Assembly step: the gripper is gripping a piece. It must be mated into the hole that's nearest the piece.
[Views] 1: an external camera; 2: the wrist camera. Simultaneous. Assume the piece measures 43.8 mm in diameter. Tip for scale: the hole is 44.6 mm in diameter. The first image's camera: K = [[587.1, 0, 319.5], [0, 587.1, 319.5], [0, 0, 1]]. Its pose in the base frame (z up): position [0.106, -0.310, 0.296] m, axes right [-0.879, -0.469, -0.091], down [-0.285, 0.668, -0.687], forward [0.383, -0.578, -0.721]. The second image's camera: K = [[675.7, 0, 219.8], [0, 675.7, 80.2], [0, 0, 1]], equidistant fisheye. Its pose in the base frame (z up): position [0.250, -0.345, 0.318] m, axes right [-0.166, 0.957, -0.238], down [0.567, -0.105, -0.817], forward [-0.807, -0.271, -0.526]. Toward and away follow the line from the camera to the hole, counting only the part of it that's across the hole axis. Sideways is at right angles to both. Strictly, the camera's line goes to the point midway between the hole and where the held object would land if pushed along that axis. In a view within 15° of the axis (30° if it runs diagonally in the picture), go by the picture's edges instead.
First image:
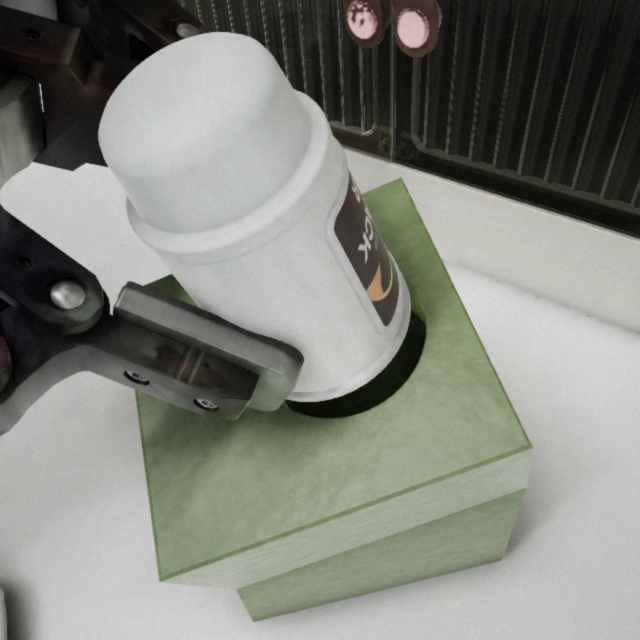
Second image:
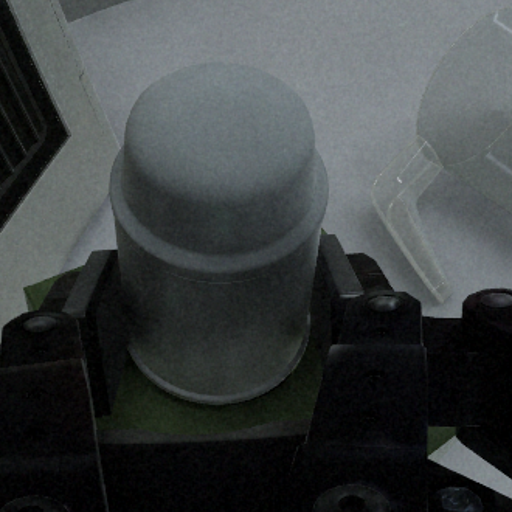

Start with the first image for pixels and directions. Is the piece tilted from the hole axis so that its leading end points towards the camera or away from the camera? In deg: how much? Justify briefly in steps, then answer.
If it were straight, the piece would be seen about 31° from end-on
It's seen about 37° from end-on
Its tail end leans 37 - 31 = 6° away from the camera, so its leading end points towards the camera
Answer: Towards, 6 degrees
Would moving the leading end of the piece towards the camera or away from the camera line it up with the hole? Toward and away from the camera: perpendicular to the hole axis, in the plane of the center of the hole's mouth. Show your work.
The first image: leading end at (323, 320), hole at (336, 331)
The second image: leading end at (216, 320), hole at (216, 323)
Let g be the gap along the axis, d the offset away from the first image's camera, and s the offset to the right in the first image
s ≈ -1.3 mm
In the first image it looks 3.9 mm out along the axis: 0.49 g + 0.87 d + 0.01 s = 3.9
In the second image it looks 0.8 mm out along the axis: 0.53 g - 0.66 d + 0.54 s = 0.8
Solving: g = 5.0 mm, d = 1.7 mm
Answer: Towards
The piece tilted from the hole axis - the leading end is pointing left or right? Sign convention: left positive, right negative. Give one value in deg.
-2
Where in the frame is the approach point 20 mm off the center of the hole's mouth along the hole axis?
(313, 293)
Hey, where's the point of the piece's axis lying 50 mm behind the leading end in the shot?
(226, 178)
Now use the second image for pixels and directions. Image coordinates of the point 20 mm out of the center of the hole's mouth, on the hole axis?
(223, 276)
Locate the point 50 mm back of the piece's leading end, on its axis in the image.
(222, 193)
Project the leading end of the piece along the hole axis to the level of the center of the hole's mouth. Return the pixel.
(214, 330)
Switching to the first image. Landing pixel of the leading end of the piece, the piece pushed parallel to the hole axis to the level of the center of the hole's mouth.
(328, 328)
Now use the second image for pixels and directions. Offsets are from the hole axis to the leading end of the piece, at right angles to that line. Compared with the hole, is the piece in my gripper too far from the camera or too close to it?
It's too close to the camera.
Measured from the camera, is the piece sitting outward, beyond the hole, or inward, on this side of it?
Inward
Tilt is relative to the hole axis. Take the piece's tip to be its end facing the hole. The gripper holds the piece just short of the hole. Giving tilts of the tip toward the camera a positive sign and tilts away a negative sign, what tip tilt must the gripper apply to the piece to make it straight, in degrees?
+6°
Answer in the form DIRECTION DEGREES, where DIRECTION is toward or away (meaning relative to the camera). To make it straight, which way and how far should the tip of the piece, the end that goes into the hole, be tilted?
toward 6
